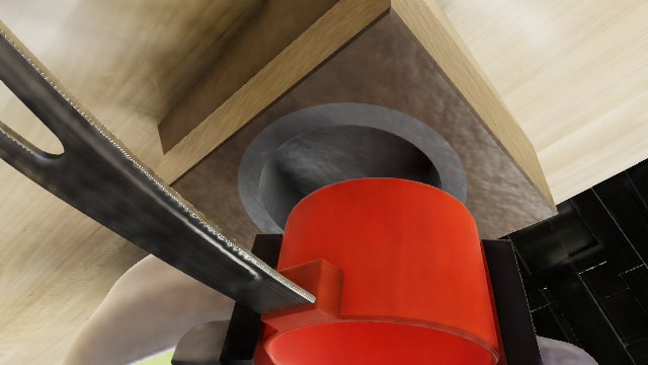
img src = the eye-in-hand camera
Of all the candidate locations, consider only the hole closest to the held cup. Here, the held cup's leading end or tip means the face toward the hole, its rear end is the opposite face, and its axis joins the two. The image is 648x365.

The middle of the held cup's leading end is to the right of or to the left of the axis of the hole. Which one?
Right
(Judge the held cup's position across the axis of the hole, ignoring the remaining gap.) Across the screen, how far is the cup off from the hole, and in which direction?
8.9 mm to the right
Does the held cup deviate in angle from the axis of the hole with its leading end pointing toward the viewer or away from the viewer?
Toward
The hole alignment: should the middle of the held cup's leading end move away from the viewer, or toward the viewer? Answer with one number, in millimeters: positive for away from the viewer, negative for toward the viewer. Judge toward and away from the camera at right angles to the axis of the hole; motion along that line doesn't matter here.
0.7
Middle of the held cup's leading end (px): [378, 229]
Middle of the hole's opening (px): [349, 198]
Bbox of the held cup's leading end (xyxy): [289, 172, 472, 270]
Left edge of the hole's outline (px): [259, 193]
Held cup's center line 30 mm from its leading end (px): [377, 338]
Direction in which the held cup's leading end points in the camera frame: [0.08, -0.79, 0.61]
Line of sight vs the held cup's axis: 58°
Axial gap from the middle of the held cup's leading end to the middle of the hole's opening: 11.8 mm
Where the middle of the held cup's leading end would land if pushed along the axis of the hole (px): [379, 198]
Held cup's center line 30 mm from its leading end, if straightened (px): [377, 330]
